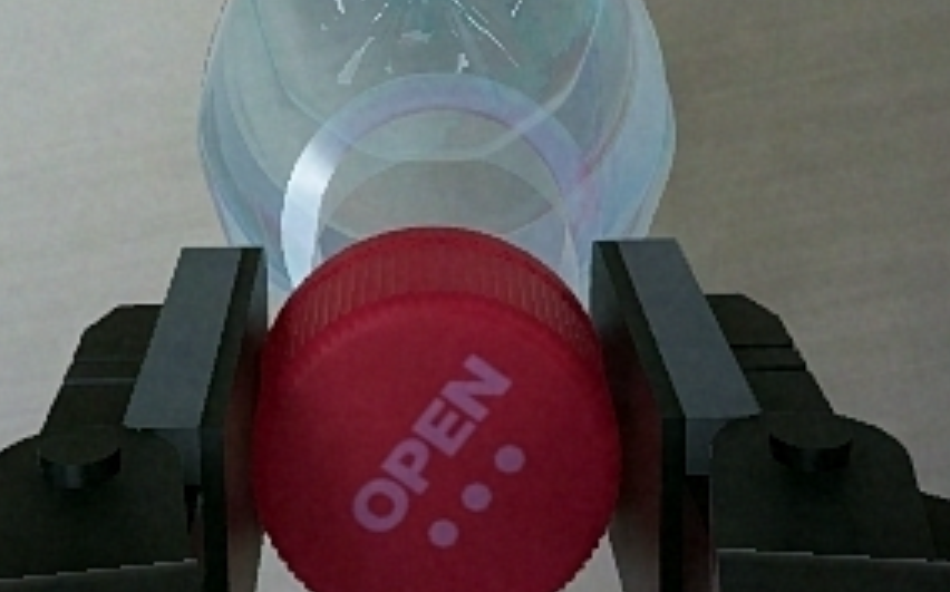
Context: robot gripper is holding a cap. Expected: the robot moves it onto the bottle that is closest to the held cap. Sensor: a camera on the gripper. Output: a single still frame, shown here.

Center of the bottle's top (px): [441, 230]
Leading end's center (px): [432, 392]
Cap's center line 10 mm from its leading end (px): [435, 445]
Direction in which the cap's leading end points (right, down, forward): [-0.02, -0.18, 0.98]
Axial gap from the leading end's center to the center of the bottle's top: 32.4 mm
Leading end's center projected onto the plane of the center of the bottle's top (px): [427, 254]
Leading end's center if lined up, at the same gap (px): [449, 363]
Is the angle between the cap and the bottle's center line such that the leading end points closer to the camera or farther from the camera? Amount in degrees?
0.6 degrees farther
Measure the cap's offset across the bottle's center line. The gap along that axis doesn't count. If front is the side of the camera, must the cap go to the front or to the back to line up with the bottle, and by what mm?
To the front, 2.4 mm.
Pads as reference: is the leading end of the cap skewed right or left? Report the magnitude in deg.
0.1 degrees right
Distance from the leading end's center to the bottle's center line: 2.9 mm
